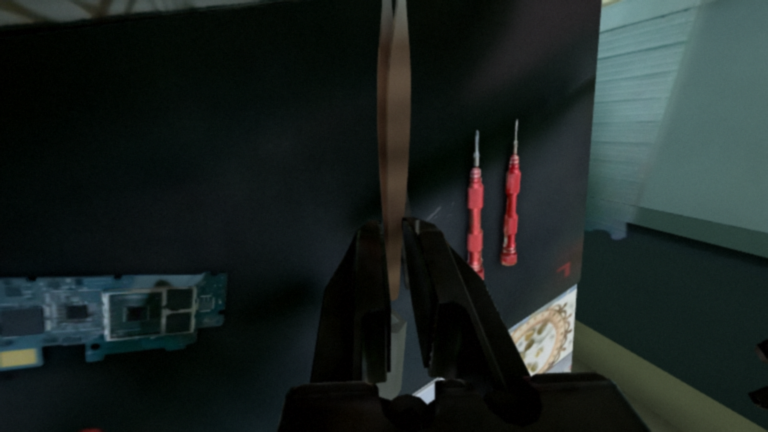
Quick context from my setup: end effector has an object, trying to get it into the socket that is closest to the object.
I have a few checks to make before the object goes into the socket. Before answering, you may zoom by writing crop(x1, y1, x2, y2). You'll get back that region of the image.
crop(330, 220, 460, 350)
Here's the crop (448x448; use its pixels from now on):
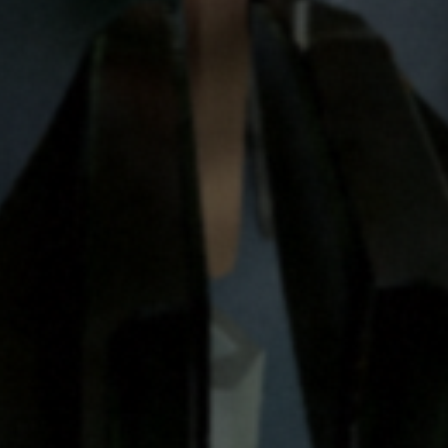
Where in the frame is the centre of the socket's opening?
(194, 348)
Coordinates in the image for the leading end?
(218, 269)
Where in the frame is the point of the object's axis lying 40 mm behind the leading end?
(217, 15)
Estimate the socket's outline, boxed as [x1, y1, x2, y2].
[156, 327, 233, 370]
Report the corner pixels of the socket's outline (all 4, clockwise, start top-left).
(156, 347), (211, 327), (233, 349), (176, 370)
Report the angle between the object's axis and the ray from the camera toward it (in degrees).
46 deg
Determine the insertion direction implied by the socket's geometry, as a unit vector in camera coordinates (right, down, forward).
[-0.05, 0.96, 0.27]
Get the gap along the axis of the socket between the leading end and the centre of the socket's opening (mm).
10.7 mm
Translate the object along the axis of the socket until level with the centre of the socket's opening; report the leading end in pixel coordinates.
(213, 336)
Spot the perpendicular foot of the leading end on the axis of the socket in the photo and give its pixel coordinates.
(198, 280)
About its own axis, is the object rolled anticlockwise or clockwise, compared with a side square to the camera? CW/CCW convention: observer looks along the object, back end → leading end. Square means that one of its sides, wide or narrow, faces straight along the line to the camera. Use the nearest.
Anticlockwise
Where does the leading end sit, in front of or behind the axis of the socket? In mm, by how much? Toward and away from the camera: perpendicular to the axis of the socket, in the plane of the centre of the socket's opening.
Behind, 2.8 mm
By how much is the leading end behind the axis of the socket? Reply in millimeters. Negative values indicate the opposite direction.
+2.8
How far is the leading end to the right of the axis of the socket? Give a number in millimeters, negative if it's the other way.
+2.5
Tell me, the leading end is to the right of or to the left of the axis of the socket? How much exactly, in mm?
Right, 2.5 mm
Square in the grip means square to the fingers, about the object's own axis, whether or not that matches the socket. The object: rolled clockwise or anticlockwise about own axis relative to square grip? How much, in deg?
Anticlockwise, 29 deg
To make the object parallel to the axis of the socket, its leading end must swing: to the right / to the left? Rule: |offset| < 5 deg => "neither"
neither
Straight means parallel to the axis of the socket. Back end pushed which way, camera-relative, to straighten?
Away from the camera.
